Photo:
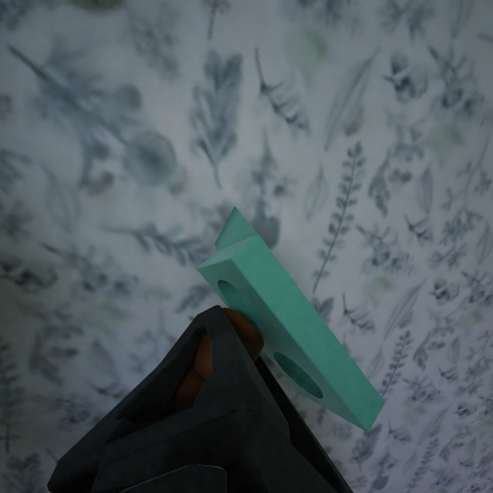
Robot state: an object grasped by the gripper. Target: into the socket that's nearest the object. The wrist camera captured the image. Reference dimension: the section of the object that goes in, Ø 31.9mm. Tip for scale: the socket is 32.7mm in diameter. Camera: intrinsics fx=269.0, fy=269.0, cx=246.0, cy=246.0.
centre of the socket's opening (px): (240, 304)
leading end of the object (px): (242, 325)
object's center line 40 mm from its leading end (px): (190, 392)
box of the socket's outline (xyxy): [217, 279, 264, 328]
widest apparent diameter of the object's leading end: 57 px
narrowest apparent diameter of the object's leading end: 15 px
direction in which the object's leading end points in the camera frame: [0.60, -0.64, 0.48]
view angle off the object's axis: 75°
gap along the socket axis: 3.8 mm
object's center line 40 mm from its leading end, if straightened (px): (184, 386)
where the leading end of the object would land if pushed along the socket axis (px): (247, 320)

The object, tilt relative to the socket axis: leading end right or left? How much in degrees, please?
left, 5°

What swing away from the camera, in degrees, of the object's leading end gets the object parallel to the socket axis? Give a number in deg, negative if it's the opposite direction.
-3

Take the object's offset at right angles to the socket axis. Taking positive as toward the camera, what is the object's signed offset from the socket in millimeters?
-12.5 mm

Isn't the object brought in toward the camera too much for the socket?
No
